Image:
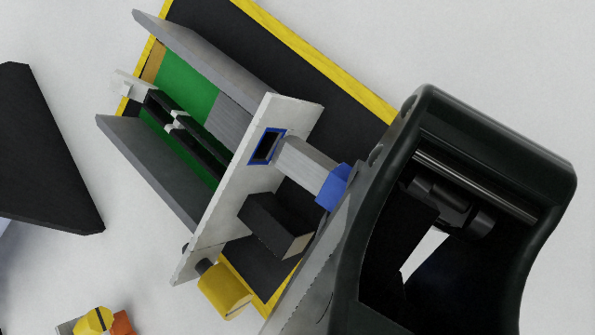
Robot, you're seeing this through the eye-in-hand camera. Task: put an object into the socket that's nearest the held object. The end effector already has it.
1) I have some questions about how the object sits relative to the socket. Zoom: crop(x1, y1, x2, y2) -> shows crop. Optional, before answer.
crop(200, 70, 360, 230)
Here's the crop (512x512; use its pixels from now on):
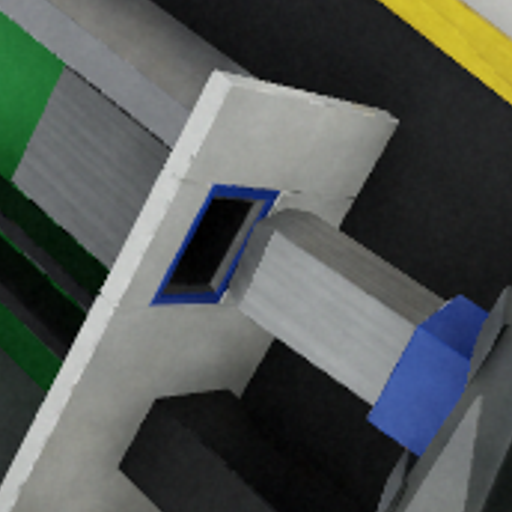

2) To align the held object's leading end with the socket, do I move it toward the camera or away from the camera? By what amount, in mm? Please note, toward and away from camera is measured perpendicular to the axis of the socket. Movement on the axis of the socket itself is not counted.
0.2 mm toward

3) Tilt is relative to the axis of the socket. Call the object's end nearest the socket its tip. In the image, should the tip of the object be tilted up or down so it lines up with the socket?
up

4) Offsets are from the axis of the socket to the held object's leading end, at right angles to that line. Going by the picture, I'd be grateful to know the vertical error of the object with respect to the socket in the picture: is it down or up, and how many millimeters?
Up, 3.1 mm

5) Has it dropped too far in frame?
No

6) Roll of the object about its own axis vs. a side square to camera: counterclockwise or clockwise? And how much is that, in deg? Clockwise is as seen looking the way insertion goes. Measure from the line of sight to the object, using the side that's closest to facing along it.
30° counterclockwise

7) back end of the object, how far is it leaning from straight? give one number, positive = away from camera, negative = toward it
+10°

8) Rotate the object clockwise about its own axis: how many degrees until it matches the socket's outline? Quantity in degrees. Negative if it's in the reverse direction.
12

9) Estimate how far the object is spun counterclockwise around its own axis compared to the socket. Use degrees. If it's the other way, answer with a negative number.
12

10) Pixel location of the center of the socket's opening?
[216, 248]

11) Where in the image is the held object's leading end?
[255, 247]

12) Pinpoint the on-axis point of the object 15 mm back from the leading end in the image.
[356, 317]

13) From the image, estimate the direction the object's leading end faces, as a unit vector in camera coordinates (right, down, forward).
[-0.79, -0.55, 0.26]

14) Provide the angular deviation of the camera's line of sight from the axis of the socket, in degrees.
60

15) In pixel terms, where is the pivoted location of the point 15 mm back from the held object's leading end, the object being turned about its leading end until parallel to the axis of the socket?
[344, 321]

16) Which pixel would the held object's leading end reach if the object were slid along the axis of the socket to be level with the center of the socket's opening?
[233, 229]

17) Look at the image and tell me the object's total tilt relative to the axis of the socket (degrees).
11
